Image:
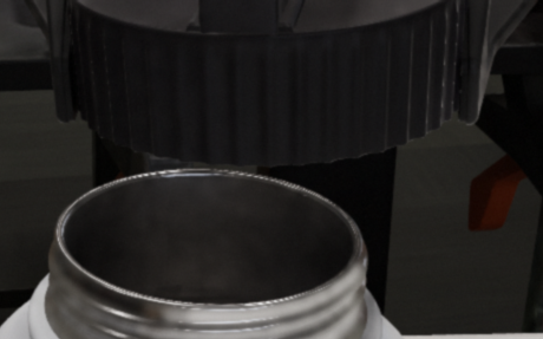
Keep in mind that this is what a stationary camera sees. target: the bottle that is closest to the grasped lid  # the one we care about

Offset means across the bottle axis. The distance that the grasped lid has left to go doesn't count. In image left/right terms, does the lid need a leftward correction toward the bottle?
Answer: Yes
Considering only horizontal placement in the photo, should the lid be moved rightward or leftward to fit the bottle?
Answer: It should be moved leftward.
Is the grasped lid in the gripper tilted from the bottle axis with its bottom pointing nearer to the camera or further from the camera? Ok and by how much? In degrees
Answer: Nearer, 3°
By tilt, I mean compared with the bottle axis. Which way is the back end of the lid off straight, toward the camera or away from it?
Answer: Away from the camera, by 3°.
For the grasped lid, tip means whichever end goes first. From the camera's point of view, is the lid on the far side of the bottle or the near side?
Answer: The far side
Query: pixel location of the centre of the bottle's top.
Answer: (209, 231)
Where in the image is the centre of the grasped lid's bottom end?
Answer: (269, 97)
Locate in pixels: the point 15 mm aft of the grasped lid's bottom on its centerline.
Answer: (267, 15)
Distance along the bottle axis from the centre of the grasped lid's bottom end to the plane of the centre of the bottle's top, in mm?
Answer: 26.7 mm
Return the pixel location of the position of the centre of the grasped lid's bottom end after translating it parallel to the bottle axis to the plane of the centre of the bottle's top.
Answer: (261, 231)
